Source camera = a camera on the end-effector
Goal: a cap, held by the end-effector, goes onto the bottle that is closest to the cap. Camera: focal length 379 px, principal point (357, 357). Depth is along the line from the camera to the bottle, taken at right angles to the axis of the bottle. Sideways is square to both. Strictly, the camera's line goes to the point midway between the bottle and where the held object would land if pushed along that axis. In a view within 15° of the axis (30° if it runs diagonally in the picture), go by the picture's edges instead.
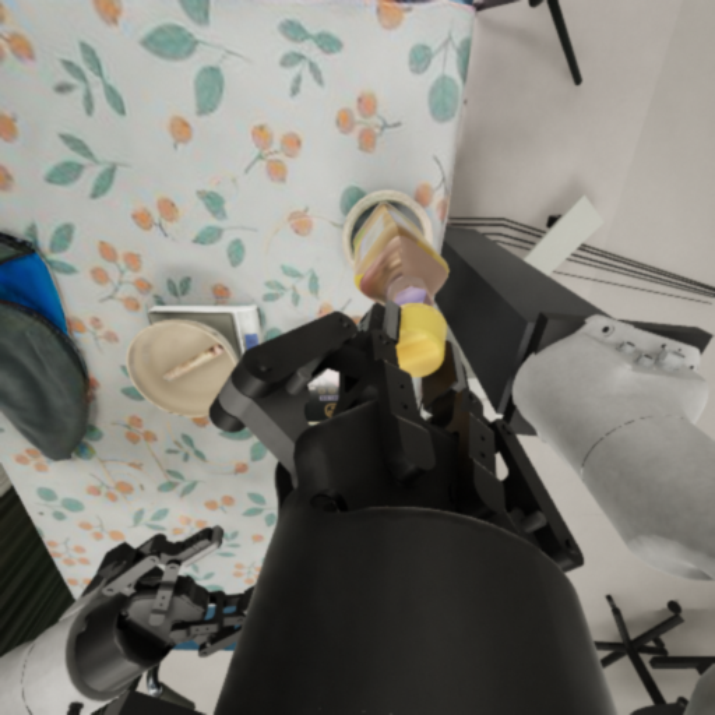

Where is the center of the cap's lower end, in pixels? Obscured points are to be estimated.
(415, 329)
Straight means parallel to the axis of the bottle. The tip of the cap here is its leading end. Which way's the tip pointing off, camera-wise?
Toward the camera.
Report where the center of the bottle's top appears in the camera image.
(412, 305)
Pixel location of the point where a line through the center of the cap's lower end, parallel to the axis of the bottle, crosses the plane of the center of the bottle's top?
(407, 305)
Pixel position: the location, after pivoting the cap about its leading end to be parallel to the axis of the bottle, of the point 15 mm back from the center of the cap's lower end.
(419, 341)
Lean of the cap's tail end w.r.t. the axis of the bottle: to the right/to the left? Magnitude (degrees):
left, 15.2°
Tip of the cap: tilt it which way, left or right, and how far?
15.2° to the left
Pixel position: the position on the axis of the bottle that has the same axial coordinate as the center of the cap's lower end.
(420, 328)
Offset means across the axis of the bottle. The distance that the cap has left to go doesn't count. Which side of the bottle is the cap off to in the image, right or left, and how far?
Left, 3 mm
